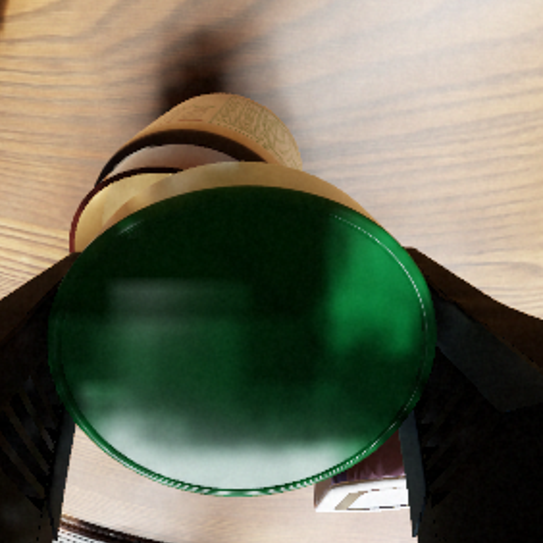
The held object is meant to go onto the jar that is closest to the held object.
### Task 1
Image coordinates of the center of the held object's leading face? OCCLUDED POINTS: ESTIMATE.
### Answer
[240, 321]
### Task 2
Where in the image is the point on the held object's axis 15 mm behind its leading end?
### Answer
[243, 361]
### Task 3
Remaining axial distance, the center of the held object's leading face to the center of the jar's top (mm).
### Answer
22.7 mm
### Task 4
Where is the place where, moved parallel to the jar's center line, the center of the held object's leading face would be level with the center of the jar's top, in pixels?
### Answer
[253, 264]
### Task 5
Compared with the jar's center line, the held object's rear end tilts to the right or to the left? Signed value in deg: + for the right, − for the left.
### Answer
6
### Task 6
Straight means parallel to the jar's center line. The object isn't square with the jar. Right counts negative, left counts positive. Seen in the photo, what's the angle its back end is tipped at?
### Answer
-6°
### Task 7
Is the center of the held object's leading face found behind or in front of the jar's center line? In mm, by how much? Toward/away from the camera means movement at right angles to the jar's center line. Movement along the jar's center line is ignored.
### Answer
10.8 mm in front
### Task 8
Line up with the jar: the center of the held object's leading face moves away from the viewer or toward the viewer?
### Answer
away
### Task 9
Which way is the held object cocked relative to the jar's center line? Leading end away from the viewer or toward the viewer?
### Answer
away
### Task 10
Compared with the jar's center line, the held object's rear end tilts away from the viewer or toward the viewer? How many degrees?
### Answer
13° toward
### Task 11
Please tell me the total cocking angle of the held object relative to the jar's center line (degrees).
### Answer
14
